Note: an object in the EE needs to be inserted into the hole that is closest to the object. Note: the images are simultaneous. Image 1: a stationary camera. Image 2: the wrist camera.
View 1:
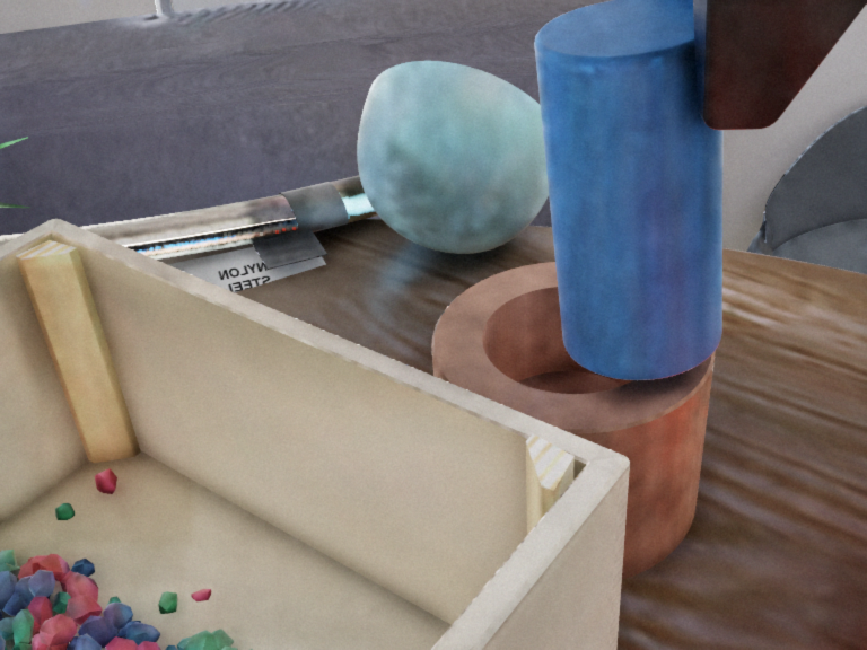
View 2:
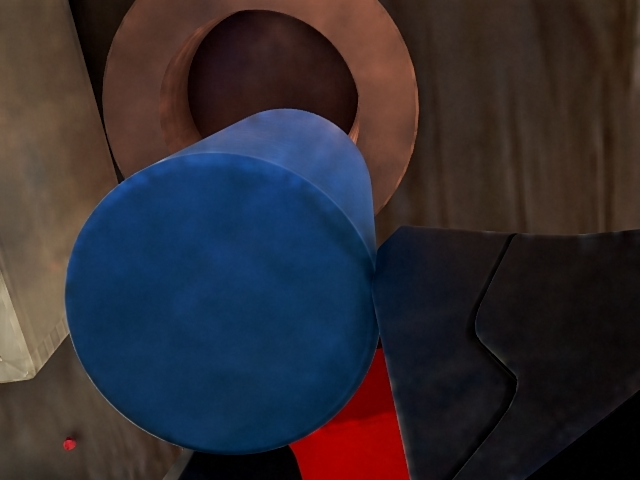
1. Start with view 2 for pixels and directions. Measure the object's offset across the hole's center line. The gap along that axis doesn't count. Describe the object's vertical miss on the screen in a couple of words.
Too far down

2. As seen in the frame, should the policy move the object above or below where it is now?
Above

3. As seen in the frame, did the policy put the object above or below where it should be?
Below

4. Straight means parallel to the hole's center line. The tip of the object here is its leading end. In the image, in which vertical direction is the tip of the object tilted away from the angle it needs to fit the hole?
Down

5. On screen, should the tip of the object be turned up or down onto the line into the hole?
up

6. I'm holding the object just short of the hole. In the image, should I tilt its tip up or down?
Up

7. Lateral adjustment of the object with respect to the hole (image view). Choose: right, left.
Left

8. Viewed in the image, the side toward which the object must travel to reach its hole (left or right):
Left
